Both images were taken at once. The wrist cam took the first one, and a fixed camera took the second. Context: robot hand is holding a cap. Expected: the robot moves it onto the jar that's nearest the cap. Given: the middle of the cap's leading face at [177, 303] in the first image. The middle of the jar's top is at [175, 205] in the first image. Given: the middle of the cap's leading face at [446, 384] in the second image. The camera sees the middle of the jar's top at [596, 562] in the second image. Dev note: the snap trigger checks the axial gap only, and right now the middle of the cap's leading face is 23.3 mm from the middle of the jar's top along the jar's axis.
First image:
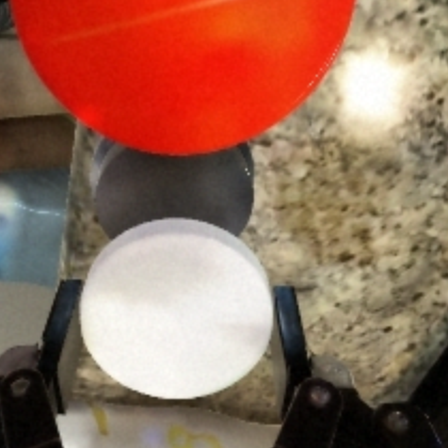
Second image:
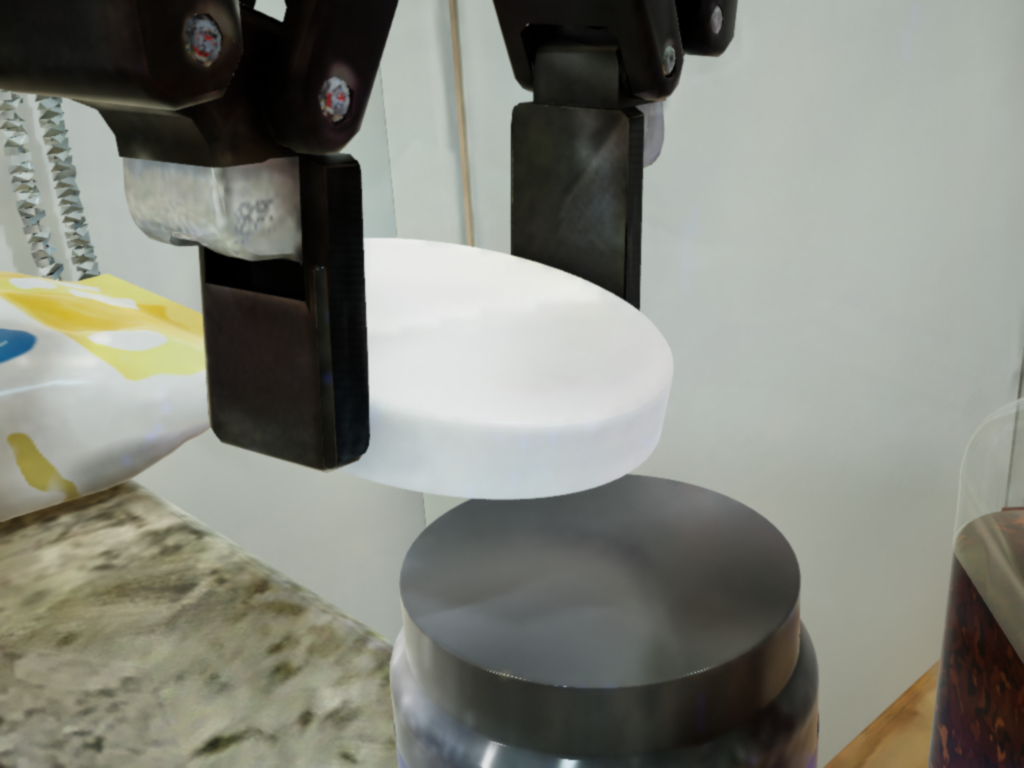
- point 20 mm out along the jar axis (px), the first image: [178, 240]
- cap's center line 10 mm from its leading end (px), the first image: [176, 320]
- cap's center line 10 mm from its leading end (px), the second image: [455, 323]
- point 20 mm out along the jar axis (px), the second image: [592, 439]
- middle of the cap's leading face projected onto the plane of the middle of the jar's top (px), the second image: [457, 519]
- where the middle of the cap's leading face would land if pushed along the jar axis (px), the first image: [173, 259]

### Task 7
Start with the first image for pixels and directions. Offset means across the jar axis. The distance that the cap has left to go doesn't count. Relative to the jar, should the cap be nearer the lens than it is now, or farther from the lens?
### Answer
Nearer

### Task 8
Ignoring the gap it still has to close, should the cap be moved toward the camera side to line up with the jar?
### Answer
Yes

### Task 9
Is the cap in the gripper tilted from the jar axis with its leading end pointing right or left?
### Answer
right

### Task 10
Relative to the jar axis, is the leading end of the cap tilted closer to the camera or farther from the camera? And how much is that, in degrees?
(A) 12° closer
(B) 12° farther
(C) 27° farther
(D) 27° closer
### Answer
B

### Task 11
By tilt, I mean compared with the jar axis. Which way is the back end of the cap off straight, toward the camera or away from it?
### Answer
Toward the camera, by 12°.

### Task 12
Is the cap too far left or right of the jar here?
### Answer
left

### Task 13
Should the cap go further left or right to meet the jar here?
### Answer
right

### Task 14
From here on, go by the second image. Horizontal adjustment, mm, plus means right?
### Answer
21 mm

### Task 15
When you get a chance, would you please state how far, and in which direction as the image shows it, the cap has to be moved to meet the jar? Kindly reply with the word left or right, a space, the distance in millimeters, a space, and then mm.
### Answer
right 21 mm
